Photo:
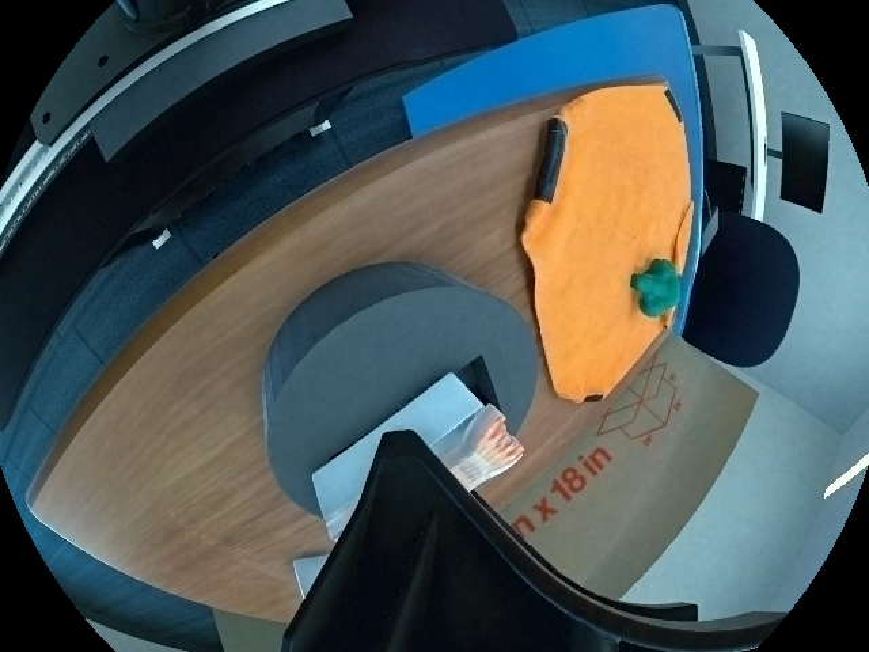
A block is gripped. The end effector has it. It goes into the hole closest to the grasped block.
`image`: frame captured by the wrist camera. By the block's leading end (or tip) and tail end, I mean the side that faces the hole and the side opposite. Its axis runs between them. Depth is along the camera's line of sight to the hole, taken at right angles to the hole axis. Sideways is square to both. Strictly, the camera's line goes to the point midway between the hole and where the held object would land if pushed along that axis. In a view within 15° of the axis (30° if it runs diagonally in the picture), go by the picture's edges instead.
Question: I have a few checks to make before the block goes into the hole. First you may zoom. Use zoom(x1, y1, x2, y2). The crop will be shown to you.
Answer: zoom(120, 242, 530, 652)
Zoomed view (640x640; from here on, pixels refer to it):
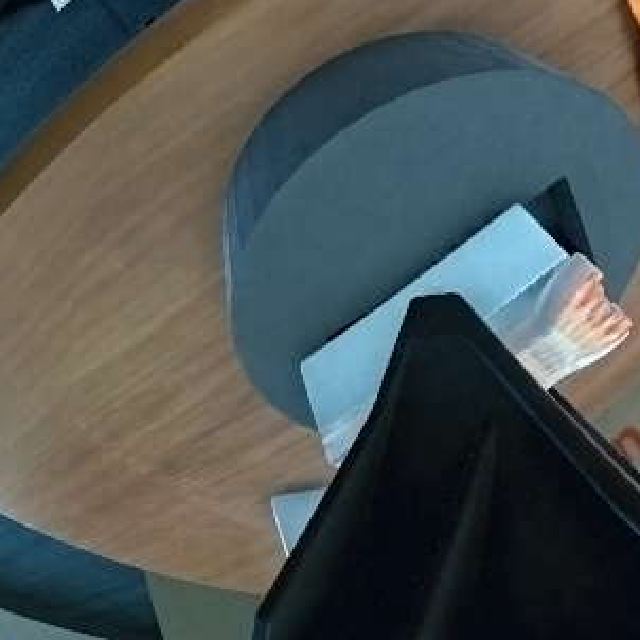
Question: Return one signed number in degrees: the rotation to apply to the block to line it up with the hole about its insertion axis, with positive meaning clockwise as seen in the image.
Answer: 5
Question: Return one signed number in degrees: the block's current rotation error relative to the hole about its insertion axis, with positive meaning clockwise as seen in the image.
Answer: -5
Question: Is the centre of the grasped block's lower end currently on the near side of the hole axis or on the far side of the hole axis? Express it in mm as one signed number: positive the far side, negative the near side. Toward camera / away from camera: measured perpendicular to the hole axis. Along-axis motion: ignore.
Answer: -5.0
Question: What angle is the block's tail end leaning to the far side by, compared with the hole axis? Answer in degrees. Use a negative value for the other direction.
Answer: 1
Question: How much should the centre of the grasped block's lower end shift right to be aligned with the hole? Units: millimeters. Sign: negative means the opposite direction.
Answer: 10.9
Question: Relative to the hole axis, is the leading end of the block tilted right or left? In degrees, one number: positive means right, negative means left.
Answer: 1
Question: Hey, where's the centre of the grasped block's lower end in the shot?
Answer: [440, 319]
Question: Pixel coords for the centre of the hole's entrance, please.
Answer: [478, 303]
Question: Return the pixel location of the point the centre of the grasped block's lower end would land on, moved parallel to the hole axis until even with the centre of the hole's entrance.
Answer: [437, 315]
